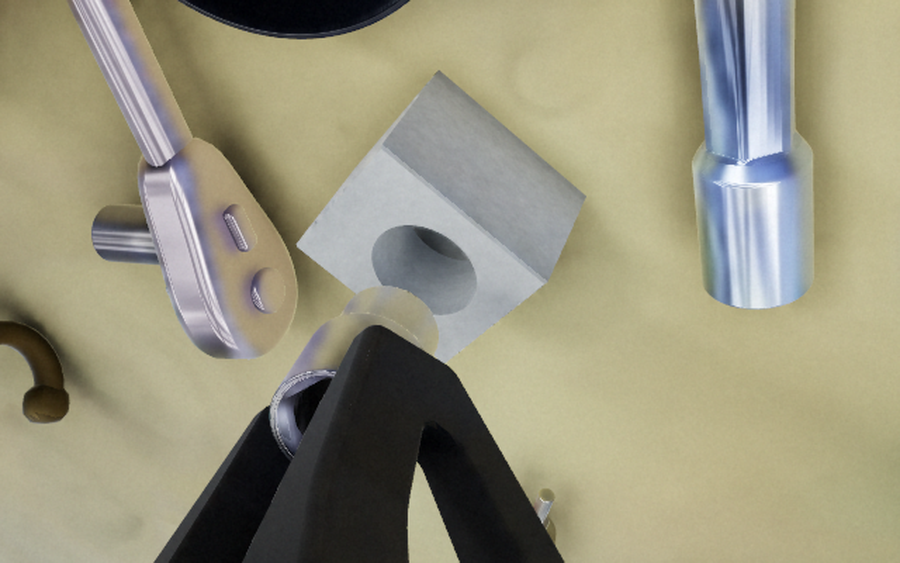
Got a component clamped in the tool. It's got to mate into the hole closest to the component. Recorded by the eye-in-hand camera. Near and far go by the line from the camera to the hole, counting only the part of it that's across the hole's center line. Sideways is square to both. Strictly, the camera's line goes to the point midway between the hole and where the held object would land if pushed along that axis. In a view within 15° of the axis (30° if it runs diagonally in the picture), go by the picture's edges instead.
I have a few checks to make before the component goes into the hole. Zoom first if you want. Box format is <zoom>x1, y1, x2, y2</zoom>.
<zoom>250, 100, 590, 440</zoom>
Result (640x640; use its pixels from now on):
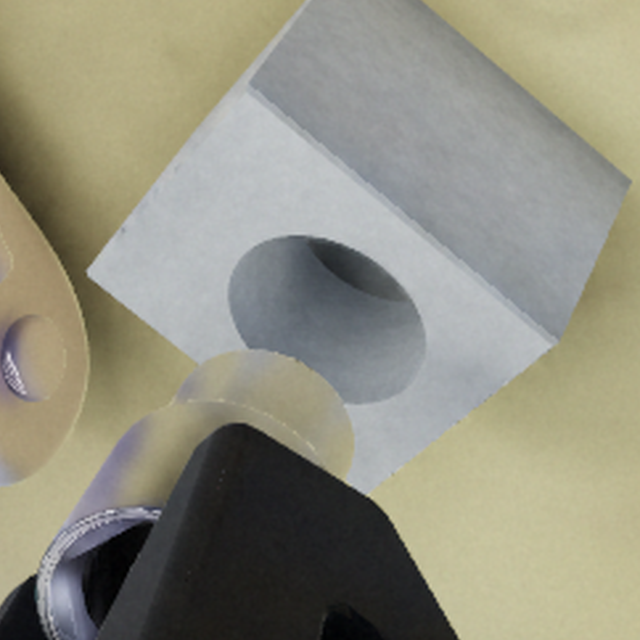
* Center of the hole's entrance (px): [325, 322]
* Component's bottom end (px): [263, 431]
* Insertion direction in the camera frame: [0.35, -0.62, 0.71]
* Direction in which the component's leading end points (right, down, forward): [0.22, -0.46, 0.86]
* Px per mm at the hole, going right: 11.7
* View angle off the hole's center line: 45°
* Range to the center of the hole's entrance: 16.1 cm
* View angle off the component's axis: 34°
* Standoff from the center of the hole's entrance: 19.1 mm
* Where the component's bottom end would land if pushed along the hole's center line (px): [353, 281]
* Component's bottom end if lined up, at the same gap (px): [236, 471]
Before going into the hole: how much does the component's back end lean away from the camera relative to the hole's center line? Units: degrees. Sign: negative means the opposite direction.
-15
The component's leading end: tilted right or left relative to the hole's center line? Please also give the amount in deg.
Left, 2°
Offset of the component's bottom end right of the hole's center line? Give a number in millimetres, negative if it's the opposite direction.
0.2
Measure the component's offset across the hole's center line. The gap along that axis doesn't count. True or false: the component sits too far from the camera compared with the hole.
False
